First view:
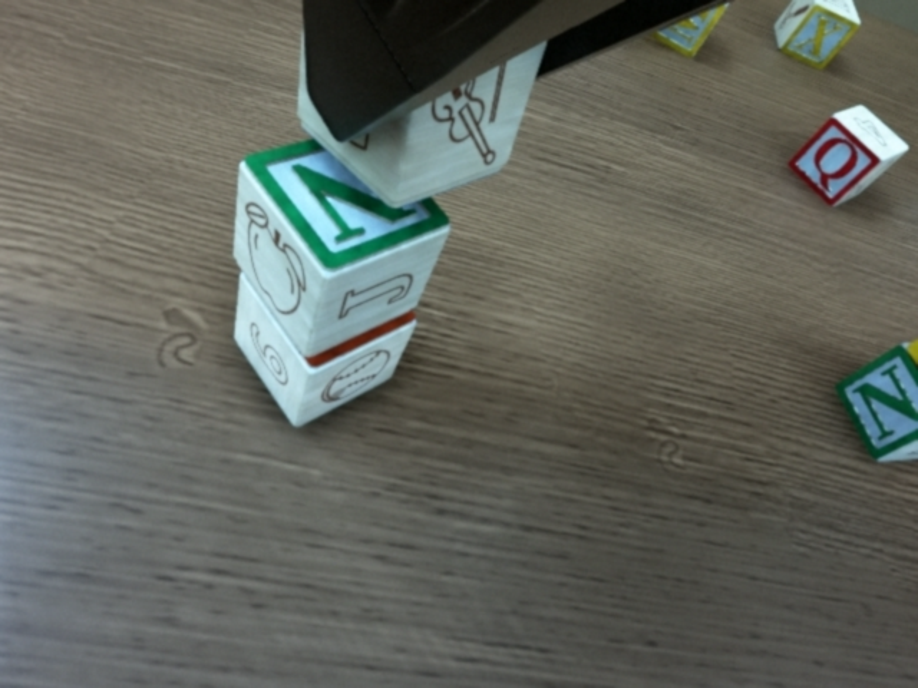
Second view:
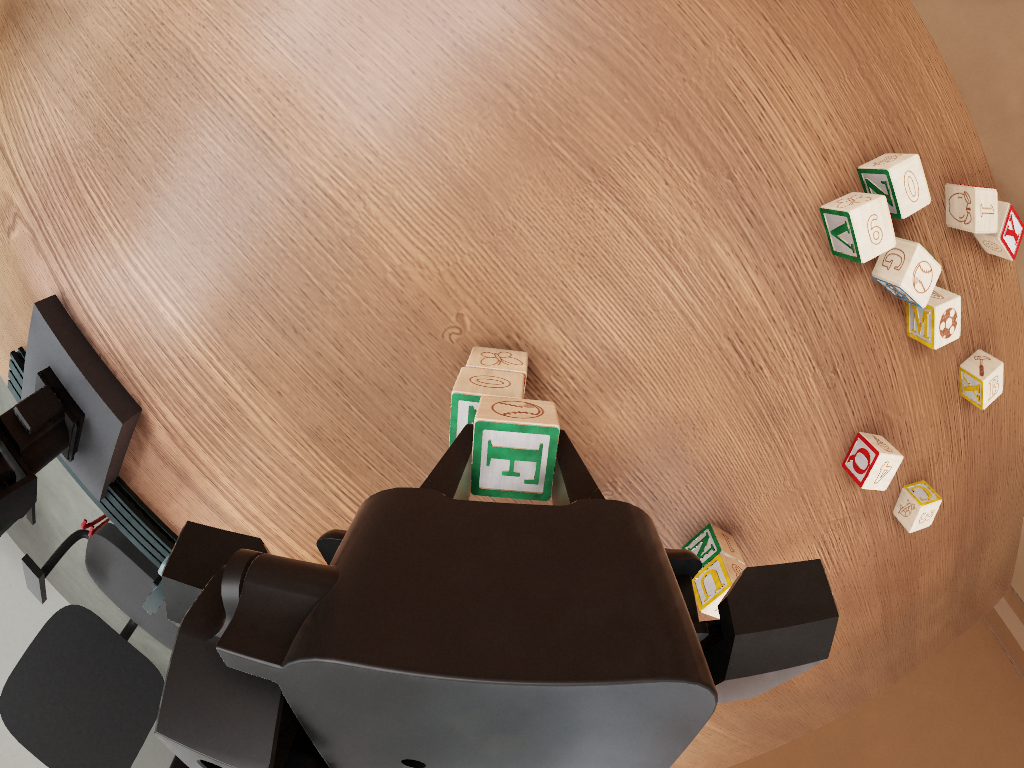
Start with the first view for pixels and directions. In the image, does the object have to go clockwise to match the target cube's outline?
Yes.
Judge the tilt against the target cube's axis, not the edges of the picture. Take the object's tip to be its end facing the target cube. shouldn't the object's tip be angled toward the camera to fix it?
no
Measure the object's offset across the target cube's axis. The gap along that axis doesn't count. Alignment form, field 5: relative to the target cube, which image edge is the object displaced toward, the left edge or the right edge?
Right edge
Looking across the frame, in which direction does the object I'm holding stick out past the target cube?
To the right.
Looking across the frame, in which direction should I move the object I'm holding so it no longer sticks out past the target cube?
To the left.
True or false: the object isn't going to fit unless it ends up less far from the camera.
True
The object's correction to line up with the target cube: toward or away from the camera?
Toward
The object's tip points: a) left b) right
b
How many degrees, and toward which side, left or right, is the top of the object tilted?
5.9 degrees, left
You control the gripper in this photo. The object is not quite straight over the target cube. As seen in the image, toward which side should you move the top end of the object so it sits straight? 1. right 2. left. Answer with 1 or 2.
1
